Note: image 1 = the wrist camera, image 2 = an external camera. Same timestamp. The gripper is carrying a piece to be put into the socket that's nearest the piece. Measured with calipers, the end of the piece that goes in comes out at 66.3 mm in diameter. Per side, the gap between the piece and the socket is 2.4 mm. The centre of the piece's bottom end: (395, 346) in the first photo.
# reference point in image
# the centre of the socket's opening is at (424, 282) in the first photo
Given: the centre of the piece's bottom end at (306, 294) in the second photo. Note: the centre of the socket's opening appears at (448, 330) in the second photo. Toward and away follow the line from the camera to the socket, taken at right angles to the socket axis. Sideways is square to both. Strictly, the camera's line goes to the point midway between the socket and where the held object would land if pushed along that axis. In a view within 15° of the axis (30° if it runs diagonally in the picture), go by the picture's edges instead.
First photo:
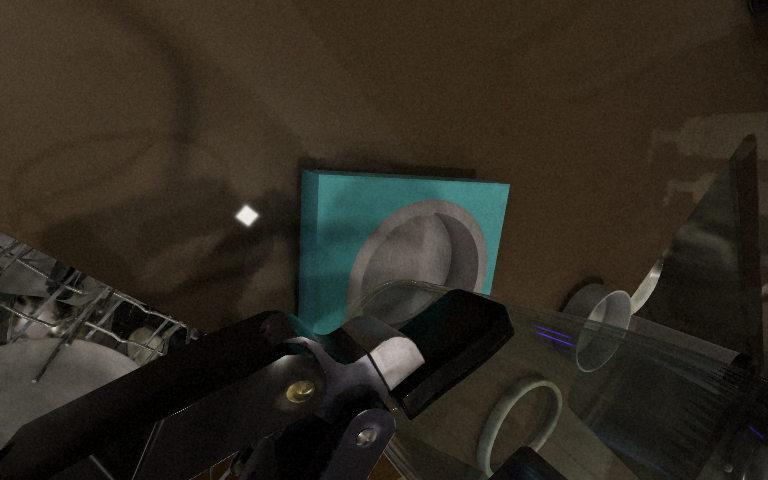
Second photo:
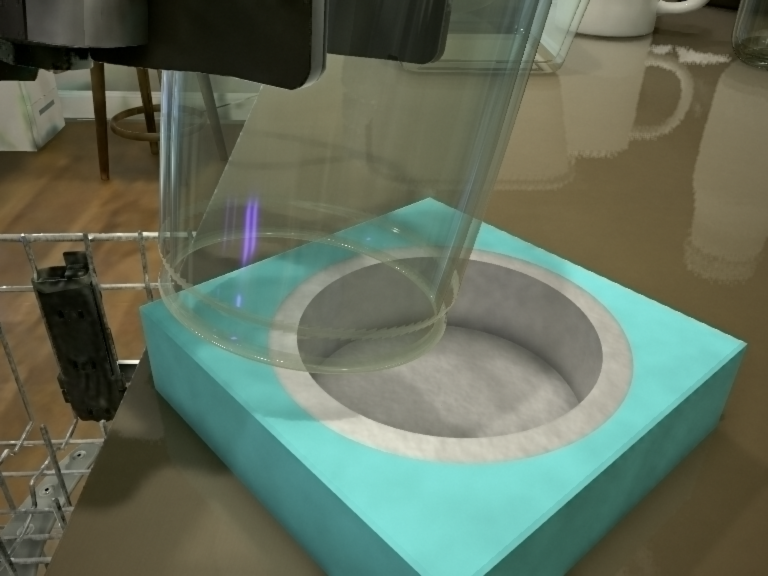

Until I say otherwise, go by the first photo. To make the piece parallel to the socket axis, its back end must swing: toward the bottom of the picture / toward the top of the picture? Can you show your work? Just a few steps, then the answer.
Leading end at (395, 346)
50 mm back along its center line: (475, 395)
If it were straight, that would be at (467, 424)
The difference has a component of 27.7 px toward the top of the picture
At about 2.99 px/mm, that's 27.7 / 2.99 = 9.3 mm
Its back end leans asin(9.3 / 50) = 11° that way, so its leading end points toward the bottom of the picture
Final answer: down

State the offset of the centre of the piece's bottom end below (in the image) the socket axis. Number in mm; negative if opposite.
+32.9
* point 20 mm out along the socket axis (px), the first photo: (450, 298)
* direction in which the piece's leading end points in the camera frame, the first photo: [-0.52, -0.06, 0.85]
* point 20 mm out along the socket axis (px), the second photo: (454, 257)
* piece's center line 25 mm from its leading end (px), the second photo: (325, 190)
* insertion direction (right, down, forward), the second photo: [-0.02, 0.85, 0.53]
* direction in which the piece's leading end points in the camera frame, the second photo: [-0.20, 0.88, 0.44]
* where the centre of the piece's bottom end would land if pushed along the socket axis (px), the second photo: (308, 332)
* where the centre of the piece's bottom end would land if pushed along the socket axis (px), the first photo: (384, 334)

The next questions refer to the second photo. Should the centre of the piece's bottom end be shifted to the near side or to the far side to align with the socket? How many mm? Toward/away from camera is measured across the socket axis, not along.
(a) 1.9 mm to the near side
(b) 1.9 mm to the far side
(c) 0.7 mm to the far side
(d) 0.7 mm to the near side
b

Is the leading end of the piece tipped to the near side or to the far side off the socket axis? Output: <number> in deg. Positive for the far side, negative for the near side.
-6

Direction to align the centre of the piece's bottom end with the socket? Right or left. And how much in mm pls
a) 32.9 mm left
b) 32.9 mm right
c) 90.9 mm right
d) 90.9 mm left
b
